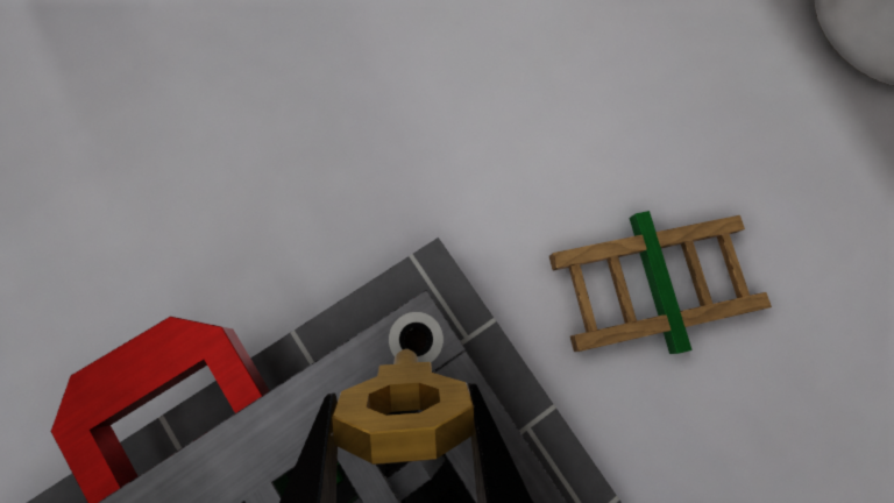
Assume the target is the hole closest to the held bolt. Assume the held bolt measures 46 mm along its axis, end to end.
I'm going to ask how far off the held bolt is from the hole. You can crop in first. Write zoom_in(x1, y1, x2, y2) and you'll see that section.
zoom_in(360, 310, 480, 430)
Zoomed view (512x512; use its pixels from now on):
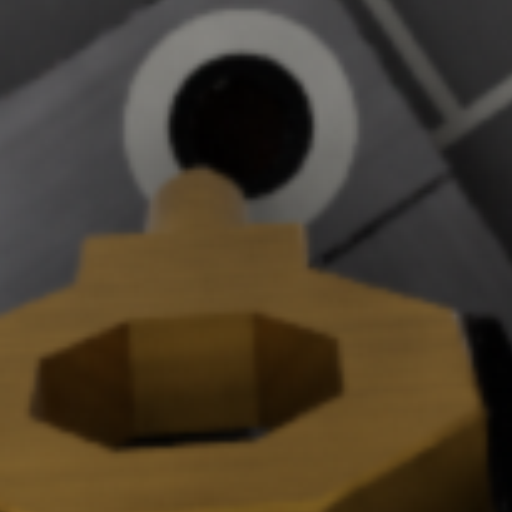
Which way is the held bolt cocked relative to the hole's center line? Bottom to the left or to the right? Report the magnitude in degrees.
Right, 1°
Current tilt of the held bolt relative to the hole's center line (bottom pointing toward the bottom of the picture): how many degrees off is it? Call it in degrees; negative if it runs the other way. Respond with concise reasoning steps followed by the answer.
Bottom at [199, 196]
30 mm back along its center line: [192, 414]
If it were straight, that would be at [204, 185]
The difference has a component of 230.2 px toward the bottom of the picture
At about 21.92 px/mm, that's 230.2 / 21.92 = 10.5 mm
Its tail end leans asin(10.5 / 30) = 20° that way, so its bottom points toward the top of the picture
Answer: -20
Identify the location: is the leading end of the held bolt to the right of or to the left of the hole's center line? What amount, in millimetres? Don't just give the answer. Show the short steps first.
Bottom at [199, 196], hole at [240, 126]
Gap along the axis ≈ 7.9 mm
Pushed straight in, it lands at [198, 198]
Its miss has a component of 41.5 px to the left
Scale that way ≈ 15.62 px/mm
Offset = 41.5 / 15.62 = 2.7 mm
Answer: Left, 2.7 mm
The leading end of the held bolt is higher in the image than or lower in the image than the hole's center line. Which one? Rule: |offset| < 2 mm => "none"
Lower
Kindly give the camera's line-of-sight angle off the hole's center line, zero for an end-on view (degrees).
3°
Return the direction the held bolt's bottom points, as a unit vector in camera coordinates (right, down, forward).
[-0.07, -0.14, 0.99]
